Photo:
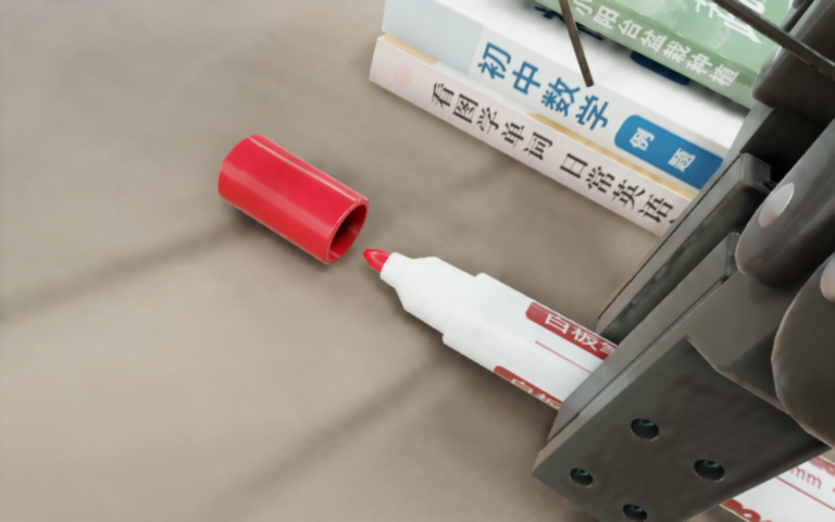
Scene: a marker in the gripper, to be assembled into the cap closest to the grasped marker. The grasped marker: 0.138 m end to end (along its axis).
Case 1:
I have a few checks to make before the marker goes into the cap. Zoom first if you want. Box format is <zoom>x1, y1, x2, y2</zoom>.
<zoom>270, 90, 510, 330</zoom>
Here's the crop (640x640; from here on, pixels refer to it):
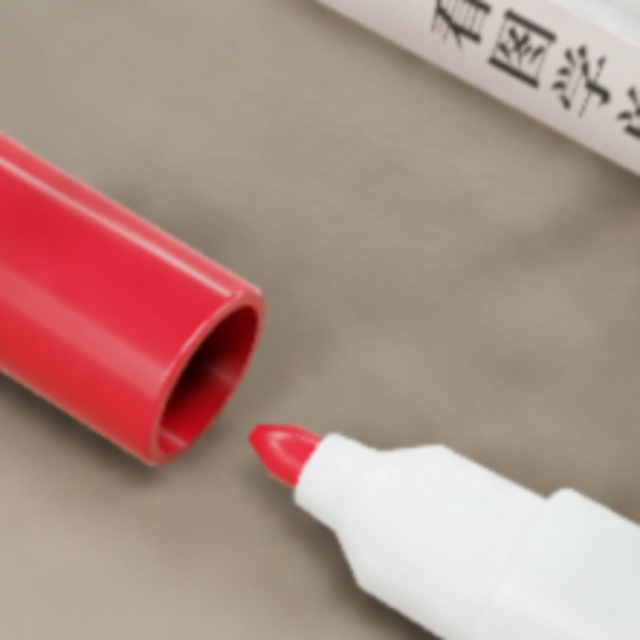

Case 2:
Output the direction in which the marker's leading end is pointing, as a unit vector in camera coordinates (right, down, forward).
[-0.85, -0.47, 0.22]

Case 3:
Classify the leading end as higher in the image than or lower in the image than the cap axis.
Lower

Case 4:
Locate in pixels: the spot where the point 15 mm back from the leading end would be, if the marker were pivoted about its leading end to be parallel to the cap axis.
(409, 530)

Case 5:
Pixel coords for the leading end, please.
(254, 433)

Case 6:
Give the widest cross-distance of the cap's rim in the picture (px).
170

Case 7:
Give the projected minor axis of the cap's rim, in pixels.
52

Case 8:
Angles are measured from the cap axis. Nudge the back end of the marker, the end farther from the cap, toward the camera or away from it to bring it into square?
Away from it

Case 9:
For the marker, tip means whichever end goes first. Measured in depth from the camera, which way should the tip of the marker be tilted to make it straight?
Toward the camera

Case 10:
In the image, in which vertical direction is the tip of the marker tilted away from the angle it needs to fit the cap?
Down

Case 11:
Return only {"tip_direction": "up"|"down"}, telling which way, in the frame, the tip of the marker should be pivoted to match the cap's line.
{"tip_direction": "up"}

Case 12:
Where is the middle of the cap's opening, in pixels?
(208, 379)

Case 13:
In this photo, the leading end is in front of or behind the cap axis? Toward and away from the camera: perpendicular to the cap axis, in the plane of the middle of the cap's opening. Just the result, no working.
Behind

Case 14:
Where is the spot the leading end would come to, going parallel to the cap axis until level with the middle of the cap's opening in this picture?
(201, 400)

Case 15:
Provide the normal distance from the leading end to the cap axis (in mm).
2.2
